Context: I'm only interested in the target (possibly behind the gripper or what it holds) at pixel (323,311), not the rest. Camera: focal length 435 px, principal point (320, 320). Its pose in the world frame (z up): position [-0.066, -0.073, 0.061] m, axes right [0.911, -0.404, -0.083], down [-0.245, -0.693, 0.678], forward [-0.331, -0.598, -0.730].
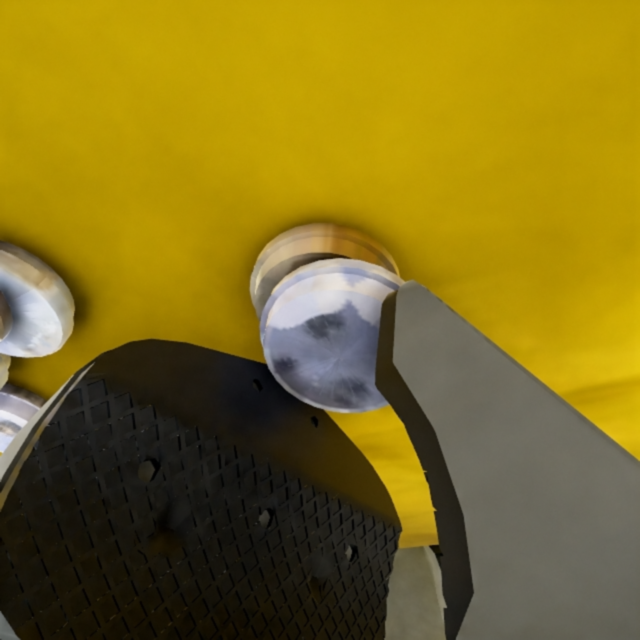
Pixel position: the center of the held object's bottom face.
(345, 331)
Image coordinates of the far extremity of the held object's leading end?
(338, 390)
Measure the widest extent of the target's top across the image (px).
141
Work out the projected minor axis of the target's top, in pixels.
105
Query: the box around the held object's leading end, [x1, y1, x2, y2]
[265, 256, 430, 390]
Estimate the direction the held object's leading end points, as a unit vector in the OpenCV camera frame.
[0.16, -0.57, 0.80]
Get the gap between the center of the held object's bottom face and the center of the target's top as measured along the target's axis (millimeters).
5
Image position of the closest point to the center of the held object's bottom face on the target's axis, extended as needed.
(321, 330)
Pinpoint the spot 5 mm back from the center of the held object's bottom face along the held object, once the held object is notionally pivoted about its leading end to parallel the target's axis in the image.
(343, 354)
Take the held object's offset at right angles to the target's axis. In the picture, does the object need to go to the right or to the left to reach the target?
It needs to go to the left.
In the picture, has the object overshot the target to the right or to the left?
It has overshot to the right.
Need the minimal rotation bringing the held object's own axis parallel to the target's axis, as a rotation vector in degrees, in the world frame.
[9, 1, 0]
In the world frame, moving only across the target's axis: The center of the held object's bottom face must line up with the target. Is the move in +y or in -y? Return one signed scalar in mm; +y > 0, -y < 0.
1
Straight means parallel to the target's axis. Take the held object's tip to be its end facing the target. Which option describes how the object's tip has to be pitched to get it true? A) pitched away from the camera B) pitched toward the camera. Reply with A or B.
B
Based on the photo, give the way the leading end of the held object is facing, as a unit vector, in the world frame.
[0.02, -0.15, -0.99]
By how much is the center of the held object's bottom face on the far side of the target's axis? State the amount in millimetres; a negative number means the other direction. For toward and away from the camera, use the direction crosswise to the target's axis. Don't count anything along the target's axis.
0
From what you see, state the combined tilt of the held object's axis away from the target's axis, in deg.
9
